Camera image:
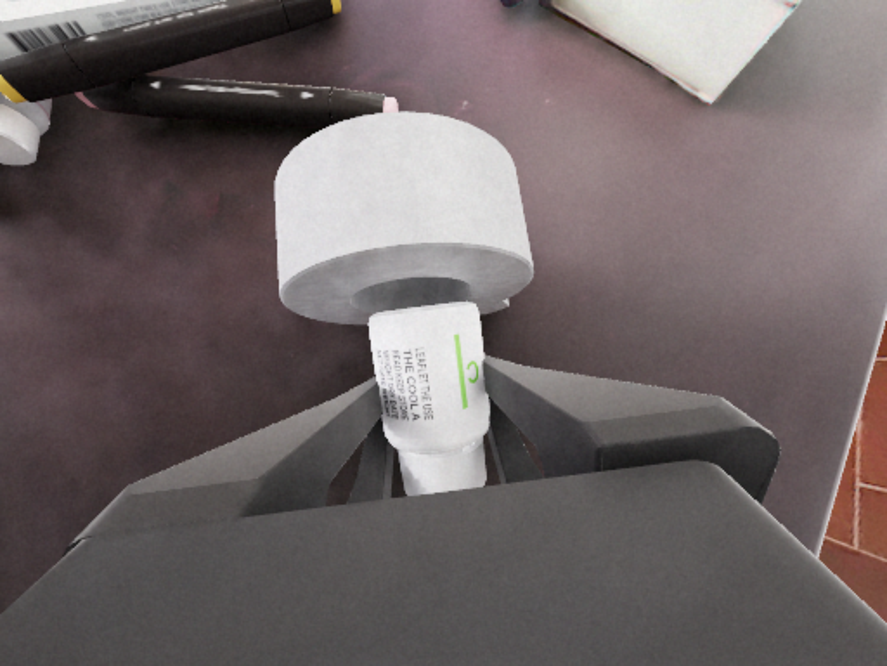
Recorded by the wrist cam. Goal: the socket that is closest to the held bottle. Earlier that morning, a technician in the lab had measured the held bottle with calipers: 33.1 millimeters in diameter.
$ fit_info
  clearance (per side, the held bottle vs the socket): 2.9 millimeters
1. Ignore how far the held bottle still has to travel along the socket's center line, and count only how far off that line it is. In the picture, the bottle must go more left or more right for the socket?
More left

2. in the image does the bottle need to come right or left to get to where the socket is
left

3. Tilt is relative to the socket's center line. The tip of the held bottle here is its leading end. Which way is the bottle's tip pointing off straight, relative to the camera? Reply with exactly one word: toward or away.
toward

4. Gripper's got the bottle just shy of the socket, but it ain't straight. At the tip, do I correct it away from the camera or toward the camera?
Away

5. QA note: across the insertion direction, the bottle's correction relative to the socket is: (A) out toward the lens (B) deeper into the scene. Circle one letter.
B

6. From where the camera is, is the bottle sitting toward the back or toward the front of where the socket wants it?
front
